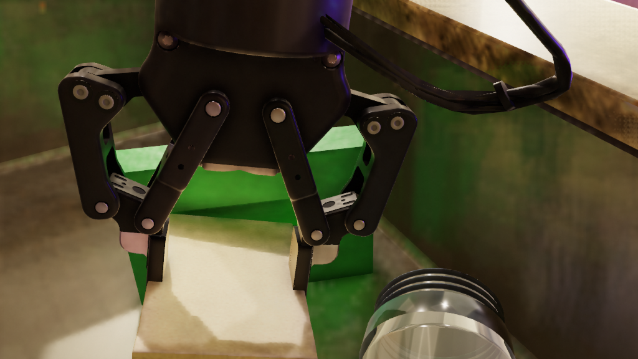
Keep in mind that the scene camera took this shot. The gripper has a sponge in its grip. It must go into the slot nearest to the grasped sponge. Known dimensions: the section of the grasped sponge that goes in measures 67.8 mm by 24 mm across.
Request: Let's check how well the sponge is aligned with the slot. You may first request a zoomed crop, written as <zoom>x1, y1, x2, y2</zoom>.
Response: <zoom>120, 79, 400, 359</zoom>
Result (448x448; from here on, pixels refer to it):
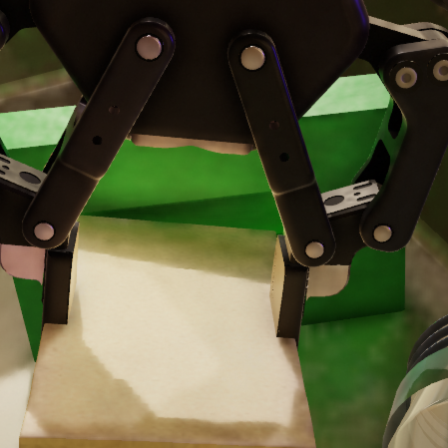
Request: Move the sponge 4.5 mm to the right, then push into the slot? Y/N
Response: No. Swing the sponge's rear end 2° to the right and 8° further from the camera, pivoting on its leading end. Twist it 12° anticlockwise, as seen from its rear end. Then make that move, and slide it straight in.
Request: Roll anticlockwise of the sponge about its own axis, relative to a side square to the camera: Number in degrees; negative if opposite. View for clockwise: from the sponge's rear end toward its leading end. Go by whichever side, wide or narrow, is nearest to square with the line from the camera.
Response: -4
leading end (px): [171, 252]
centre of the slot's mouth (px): [184, 233]
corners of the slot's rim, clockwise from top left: [73, 214], [283, 189], [287, 252], [86, 277]
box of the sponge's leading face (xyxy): [67, 213, 275, 289]
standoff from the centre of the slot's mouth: 10.3 mm
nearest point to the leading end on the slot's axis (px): [185, 252]
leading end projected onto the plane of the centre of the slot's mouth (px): [170, 234]
